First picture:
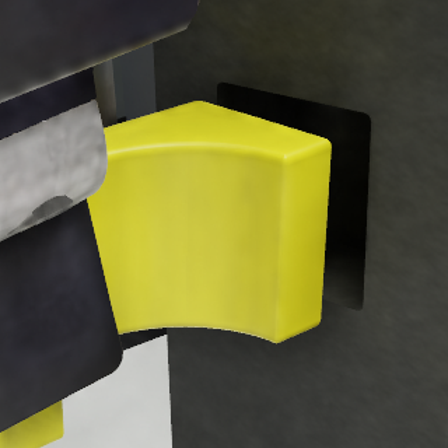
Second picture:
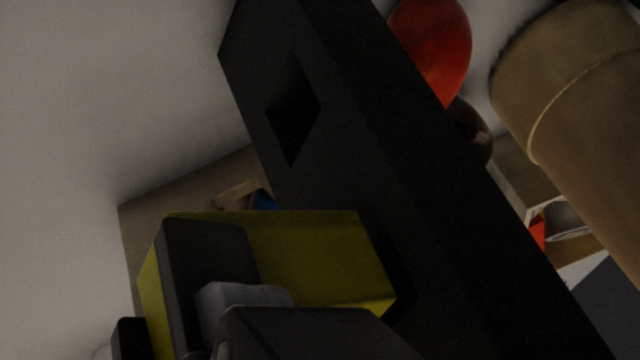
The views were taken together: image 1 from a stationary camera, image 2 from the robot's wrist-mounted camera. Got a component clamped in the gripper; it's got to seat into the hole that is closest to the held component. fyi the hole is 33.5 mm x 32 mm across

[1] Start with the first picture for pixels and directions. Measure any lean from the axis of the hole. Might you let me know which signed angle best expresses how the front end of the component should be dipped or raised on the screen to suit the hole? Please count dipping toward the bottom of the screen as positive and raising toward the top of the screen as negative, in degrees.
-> -3°

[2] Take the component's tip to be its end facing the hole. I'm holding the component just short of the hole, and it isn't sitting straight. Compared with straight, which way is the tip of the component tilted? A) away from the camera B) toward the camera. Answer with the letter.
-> B

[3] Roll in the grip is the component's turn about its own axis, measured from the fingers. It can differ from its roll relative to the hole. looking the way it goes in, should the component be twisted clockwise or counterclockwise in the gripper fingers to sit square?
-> counterclockwise

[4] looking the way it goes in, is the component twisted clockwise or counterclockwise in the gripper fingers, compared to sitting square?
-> clockwise

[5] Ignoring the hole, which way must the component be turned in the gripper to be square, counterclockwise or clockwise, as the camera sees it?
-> It must be turned counterclockwise in the gripper.
